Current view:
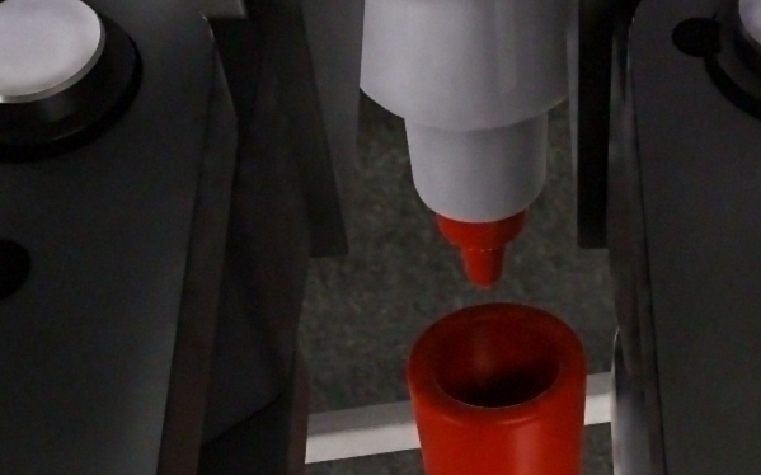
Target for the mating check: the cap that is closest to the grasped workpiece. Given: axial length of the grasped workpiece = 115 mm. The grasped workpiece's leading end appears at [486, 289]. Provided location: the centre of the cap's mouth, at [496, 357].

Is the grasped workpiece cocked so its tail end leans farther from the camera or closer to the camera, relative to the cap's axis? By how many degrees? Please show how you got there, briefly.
If it were straight, the grasped workpiece would be seen about 50° from end-on
It's seen about 43° from end-on
Its tail end leans 50 - 43 = 7° closer to the camera, so its leading end points farther from the camera
Final answer: 7° closer

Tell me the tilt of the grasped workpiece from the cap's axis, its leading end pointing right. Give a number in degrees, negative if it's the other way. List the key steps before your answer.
Leading end at [486, 289]
20 mm back along its center line: [475, 101]
If it were straight, that would be at [470, 81]
The difference has a component of 3.2 px right
At about 13.7 px/mm, that's 3.2 / 13.7 = 0.2 mm
Its tail end leans asin(0.2 / 20) = 1° that way, so its leading end points left
Final answer: -1

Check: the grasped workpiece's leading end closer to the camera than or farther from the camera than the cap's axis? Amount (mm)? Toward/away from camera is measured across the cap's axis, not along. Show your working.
Leading end at [486, 289], cap at [496, 357]
Gap along the axis ≈ 10.0 mm
Pushed straight in, it lands at [492, 377]
Its miss has a component of 20.6 px closer to the camera
Scale that way ≈ 7.87 px/mm
Offset = 20.6 / 7.87 = 2.6 mm
Final answer: 2.6 mm closer

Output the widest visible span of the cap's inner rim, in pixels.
131

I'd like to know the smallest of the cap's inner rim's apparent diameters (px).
89

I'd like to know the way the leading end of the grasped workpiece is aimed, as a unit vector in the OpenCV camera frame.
[0.04, 0.72, 0.70]

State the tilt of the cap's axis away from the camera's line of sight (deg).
47

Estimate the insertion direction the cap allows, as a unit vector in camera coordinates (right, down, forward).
[0.06, 0.80, 0.60]

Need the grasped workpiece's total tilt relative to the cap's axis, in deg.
7
